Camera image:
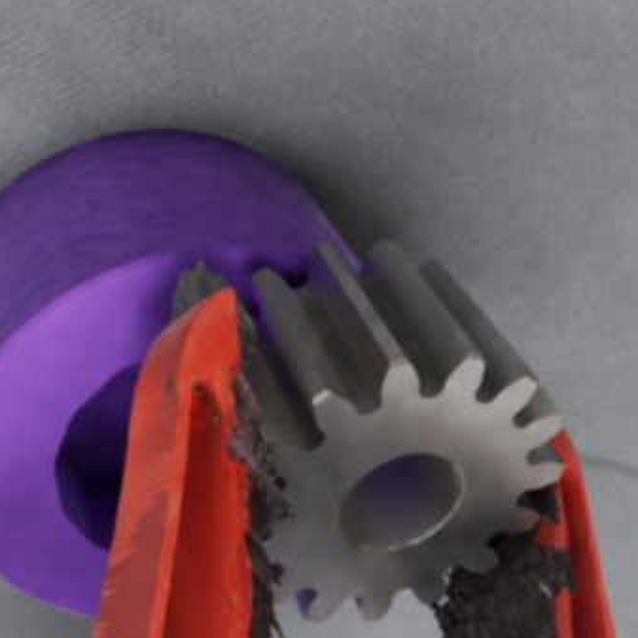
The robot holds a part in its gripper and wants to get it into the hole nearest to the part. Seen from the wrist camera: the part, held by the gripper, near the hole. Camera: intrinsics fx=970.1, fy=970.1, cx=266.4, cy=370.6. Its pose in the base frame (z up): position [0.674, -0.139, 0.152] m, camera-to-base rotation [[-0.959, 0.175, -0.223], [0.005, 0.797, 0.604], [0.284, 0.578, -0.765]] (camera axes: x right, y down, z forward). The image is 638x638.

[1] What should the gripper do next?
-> Move the part 2.19 cm left and 1.04 cm away from the camera. Then push it straight in.
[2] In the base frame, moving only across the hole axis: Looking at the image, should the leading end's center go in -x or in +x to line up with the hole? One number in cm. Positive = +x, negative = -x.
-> 1.75
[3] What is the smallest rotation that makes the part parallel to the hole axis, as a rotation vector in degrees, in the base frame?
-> [0, -1, 0]
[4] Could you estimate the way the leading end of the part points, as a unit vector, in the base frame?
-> [-0.02, -0.01, -1.00]
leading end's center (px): (331, 374)
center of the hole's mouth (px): (201, 460)
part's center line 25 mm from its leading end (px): (400, 500)
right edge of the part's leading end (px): (473, 311)
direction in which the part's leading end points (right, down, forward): [-0.27, -0.59, 0.76]
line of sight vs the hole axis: 43.4 degrees
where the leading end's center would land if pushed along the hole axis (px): (316, 348)
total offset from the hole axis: 2.42 cm
